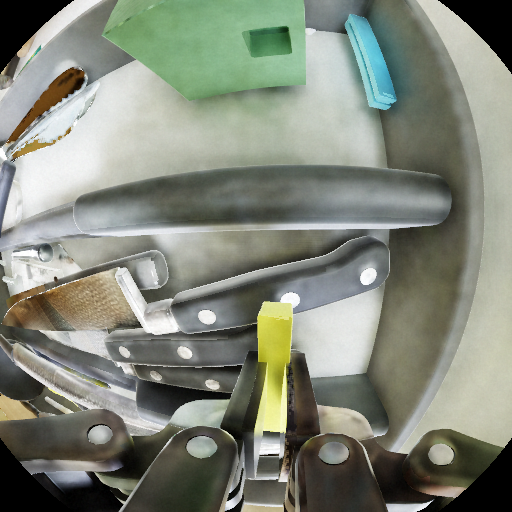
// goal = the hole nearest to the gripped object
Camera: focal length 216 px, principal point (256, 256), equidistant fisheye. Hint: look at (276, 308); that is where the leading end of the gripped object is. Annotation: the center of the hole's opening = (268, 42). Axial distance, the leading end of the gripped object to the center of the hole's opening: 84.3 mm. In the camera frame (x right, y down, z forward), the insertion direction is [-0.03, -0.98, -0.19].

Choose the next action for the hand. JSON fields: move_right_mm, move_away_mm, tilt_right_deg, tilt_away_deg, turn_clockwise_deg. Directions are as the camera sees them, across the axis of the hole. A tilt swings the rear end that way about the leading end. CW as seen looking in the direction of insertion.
{"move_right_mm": 0.9, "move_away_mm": 1.5, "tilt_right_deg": 1, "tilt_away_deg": -1, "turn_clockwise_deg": -2}
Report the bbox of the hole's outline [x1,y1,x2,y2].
[240, 25, 292, 58]
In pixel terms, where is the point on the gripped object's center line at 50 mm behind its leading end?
(272, 414)
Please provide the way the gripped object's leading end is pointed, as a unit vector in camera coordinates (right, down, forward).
[-0.01, -0.98, -0.21]
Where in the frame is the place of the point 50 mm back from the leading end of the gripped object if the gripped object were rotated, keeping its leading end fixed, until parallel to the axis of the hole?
(274, 416)
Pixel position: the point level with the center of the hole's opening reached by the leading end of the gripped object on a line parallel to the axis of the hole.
(265, 39)
